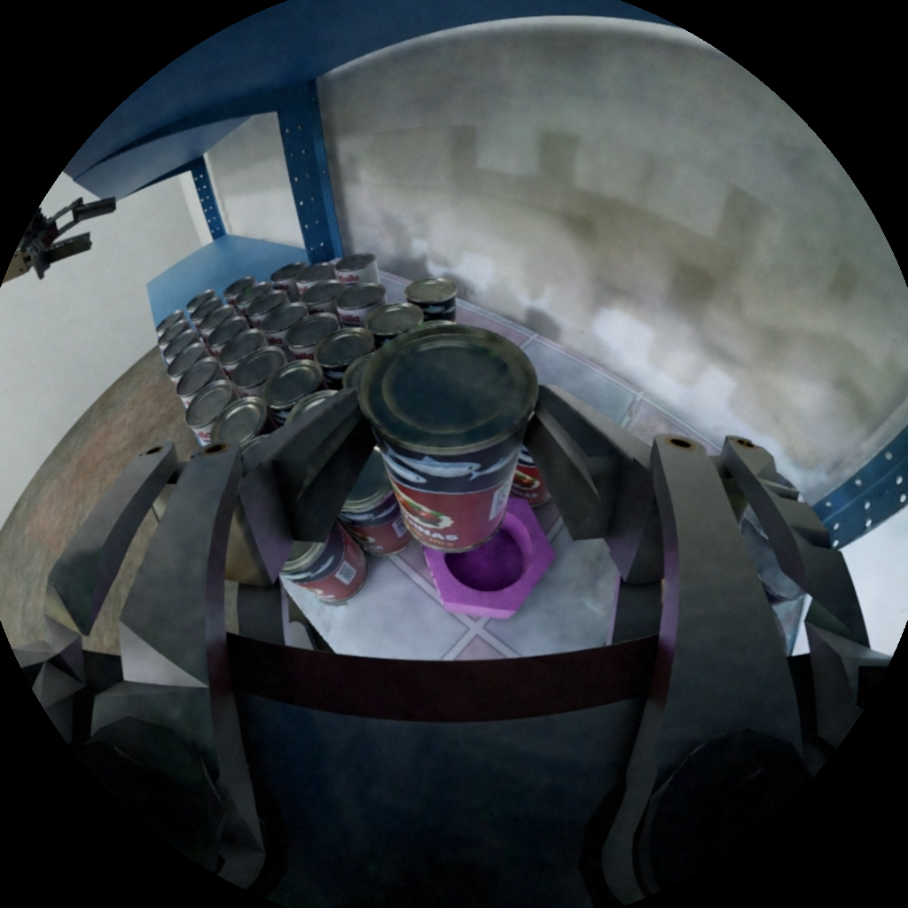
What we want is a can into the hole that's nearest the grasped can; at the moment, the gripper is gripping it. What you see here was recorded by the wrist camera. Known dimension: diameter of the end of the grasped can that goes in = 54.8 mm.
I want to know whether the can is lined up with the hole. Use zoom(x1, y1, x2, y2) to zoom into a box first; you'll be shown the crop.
zoom(290, 340, 610, 660)
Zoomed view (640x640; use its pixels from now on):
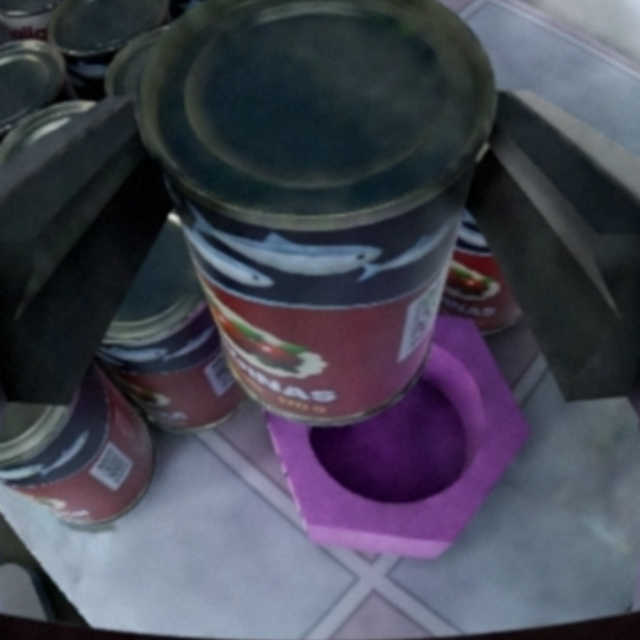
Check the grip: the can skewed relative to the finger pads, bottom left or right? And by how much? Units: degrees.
Right, 1 degree
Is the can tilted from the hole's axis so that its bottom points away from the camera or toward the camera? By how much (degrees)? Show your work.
Bottom at (326, 325)
50 mm back along its center line: (321, 213)
If it were straight, that would be at (322, 211)
The difference has a component of 2.2 px toward the camera
At about 4.21 px/mm, that's 2.2 / 4.21 = 0.5 mm
Its top leans asin(0.5 / 50) = 1° that way, so its bottom points away from the camera
Answer: Away, 1 degree
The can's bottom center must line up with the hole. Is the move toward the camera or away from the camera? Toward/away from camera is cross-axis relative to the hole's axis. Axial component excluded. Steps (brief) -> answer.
Bottom at (326, 325), hole at (395, 416)
Gap along the axis ≈ 49.1 mm
Pushed straight in, it lands at (329, 391)
Its miss has a component of 18.4 px away from the camera
Scale that way ≈ 2.91 px/mm
Offset = 18.4 / 2.91 = 6.3 mm
Answer: Toward
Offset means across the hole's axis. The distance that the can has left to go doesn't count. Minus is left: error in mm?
-22.1 mm
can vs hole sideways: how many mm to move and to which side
22.1 mm, right
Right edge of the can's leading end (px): (432, 334)
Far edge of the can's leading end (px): (338, 236)
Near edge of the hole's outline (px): (388, 503)
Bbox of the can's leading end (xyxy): [221, 235, 432, 427]
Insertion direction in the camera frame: [0.01, 0.56, 0.83]
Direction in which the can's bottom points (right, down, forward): [0.02, 0.56, 0.83]
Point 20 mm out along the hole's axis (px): (401, 394)
